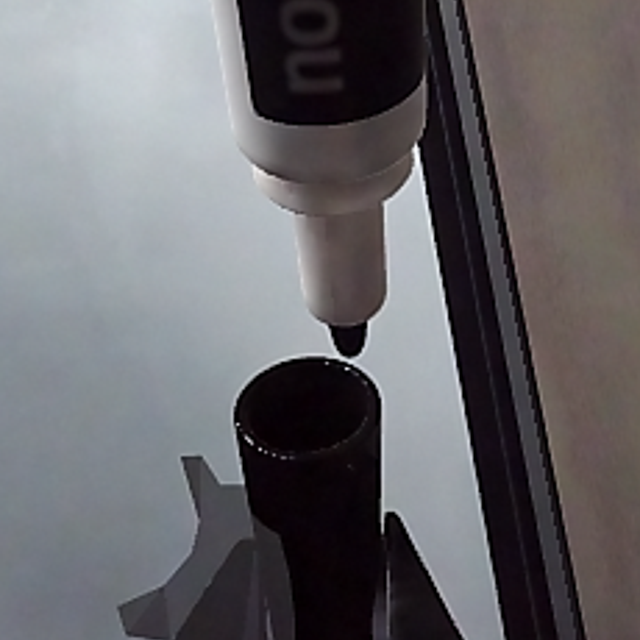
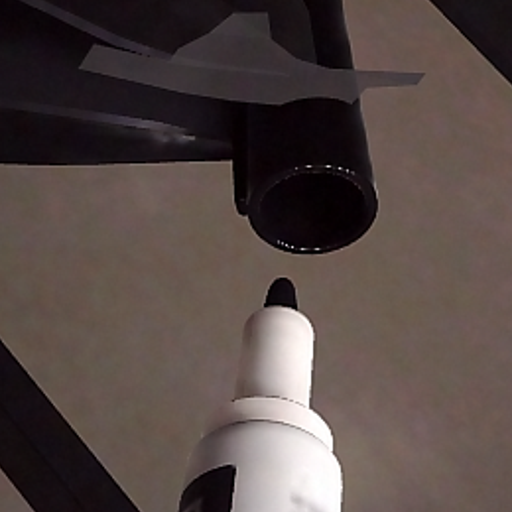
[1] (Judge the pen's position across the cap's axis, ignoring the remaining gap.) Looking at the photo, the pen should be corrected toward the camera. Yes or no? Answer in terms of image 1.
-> No

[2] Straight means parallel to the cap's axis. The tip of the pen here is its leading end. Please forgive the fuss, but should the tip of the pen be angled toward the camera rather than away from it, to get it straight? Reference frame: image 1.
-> Yes

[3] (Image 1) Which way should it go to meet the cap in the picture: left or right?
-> Left

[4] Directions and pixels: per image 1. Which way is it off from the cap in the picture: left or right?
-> Right

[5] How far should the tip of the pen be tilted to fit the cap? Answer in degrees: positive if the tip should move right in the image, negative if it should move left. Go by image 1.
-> -2°

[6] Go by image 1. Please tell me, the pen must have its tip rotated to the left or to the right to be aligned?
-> To the left.
